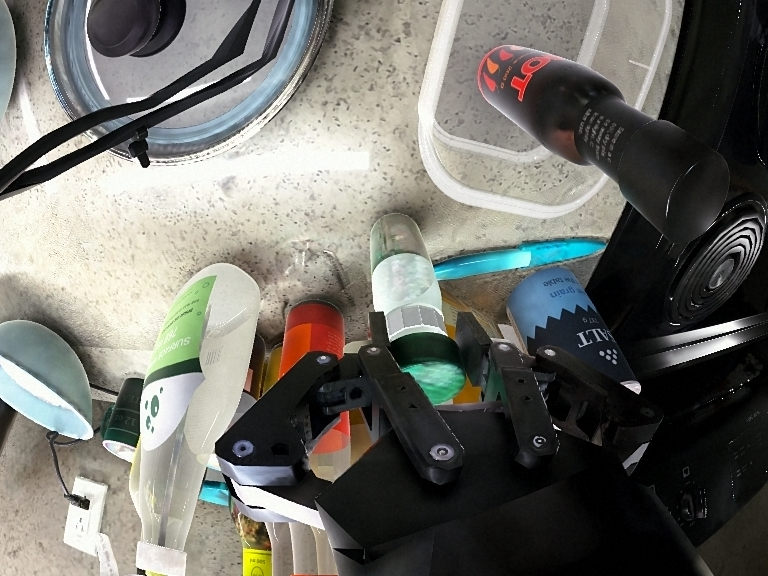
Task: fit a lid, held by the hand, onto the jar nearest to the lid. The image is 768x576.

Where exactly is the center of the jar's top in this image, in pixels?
(416, 346)

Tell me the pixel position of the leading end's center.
(419, 358)

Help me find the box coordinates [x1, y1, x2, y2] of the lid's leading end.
[378, 331, 459, 381]

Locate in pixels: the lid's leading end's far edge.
(423, 380)

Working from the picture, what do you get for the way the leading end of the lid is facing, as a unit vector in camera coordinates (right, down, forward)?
[-0.07, -0.65, 0.76]

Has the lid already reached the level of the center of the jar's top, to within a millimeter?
No

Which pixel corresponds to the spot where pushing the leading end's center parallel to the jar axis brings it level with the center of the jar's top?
(415, 337)

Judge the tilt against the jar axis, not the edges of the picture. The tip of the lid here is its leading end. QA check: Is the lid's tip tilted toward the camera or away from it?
The tip is tilted 3° away from the camera.

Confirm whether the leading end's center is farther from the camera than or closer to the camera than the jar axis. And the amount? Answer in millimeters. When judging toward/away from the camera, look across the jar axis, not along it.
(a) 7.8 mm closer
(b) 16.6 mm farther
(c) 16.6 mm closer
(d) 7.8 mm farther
a

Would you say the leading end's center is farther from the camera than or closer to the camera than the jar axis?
Closer
